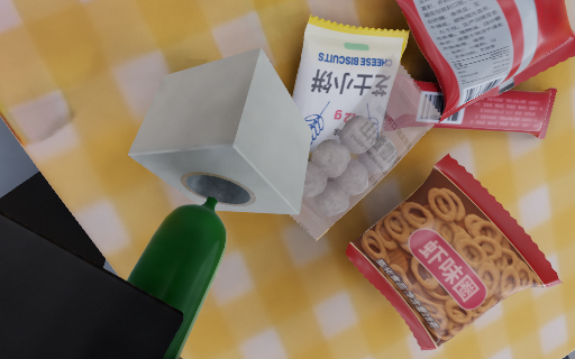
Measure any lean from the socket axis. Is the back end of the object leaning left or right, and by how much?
Left, 10.4°

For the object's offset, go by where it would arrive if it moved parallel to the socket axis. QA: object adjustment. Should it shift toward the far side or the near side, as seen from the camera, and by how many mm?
Far side, 4 mm
